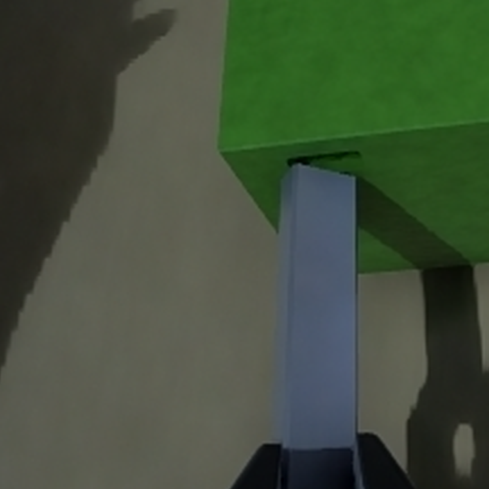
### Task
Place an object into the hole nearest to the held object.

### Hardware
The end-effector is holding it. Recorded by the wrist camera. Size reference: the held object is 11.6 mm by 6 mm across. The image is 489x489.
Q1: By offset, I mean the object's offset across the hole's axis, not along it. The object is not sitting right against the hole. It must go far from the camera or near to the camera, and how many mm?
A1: Near to the camera, by 3.0 mm.
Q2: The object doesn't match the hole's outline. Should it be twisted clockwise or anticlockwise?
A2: anticlockwise
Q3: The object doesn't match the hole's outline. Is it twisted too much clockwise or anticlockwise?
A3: clockwise
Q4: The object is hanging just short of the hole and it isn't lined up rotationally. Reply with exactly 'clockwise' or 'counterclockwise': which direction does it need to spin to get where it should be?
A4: counterclockwise
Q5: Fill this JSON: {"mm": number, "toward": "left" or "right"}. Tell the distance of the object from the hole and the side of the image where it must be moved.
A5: {"mm": 1.0, "toward": "right"}
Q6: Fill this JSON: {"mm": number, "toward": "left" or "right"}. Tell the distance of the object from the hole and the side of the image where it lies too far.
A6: {"mm": 1.0, "toward": "left"}
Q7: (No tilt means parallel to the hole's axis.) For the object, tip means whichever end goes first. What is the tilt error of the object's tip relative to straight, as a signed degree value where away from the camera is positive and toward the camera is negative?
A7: +3°
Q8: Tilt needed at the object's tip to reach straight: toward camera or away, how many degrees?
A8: Toward, 3°
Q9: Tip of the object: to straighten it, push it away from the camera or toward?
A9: Toward
